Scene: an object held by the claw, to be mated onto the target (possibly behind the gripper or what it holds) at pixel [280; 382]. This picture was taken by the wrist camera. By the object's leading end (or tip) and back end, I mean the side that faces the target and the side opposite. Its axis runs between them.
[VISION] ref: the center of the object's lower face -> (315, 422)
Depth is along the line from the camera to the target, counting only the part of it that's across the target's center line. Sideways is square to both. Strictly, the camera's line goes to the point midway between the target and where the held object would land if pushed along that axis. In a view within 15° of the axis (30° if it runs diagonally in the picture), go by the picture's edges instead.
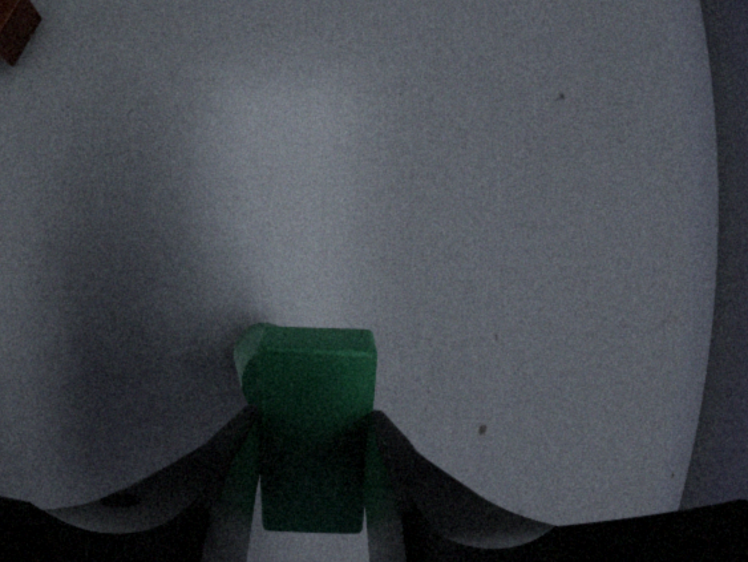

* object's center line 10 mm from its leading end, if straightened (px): (323, 433)
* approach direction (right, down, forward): [-0.23, -0.13, 0.97]

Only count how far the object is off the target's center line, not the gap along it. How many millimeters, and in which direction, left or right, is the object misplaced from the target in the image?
3.0 mm, right

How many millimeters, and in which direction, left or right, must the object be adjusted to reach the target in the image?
3.0 mm, left

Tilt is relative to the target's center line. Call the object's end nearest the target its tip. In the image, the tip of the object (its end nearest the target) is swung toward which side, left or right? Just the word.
right

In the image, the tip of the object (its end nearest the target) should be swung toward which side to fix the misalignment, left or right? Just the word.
left
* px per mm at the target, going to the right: 2.6
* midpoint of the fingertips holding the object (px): (315, 403)
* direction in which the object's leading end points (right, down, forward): [0.01, -0.33, 0.94]
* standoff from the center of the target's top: 52.4 mm
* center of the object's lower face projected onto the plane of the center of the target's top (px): (287, 378)

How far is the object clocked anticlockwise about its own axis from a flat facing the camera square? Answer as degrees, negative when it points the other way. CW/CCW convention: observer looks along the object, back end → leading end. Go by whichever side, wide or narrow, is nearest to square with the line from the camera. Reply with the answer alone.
1.3
